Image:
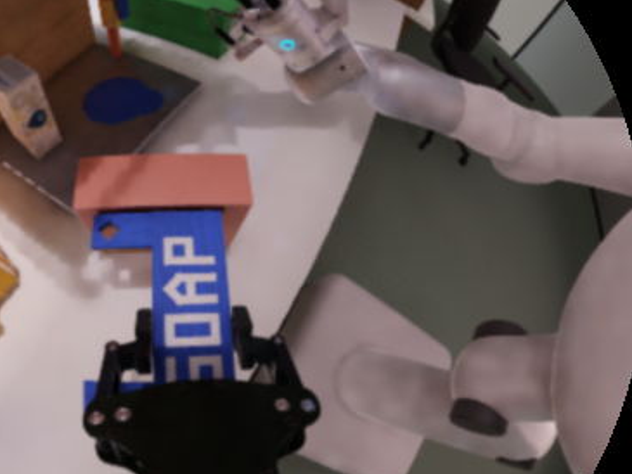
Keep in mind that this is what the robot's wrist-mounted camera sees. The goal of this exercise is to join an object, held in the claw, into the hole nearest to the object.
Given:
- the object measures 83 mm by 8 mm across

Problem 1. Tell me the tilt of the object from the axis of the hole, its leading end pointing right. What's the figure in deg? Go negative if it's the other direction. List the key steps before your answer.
Leading end at x=157, y=214
50 mm back along its center line: x=157, y=288
If it were straight, that would be at x=158, y=290
The difference has a component of 1.3 px left
At about 1.68 px/mm, that's 1.3 / 1.68 = 0.8 mm
Its rear end leans asin(0.8 / 50) = 1° that way, so its leading end points right
Final answer: 1
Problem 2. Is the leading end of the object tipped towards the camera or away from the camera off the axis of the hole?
Away
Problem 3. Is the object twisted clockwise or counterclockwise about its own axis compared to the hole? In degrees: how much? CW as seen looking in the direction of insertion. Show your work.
Across its leading end, its midline runs from x=95, y=216 to x=220, y=213
Matched to the hole, that would run from x=95, y=216 to x=220, y=214
So it's rolled about 1° counterclockwise
Final answer: Counterclockwise, 1°
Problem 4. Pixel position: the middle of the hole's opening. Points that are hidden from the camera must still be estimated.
x=161, y=210
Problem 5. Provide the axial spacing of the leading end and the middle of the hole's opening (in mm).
3.0 mm
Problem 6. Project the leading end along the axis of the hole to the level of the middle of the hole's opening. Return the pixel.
x=157, y=210
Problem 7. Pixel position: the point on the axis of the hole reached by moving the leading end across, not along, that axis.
x=161, y=214
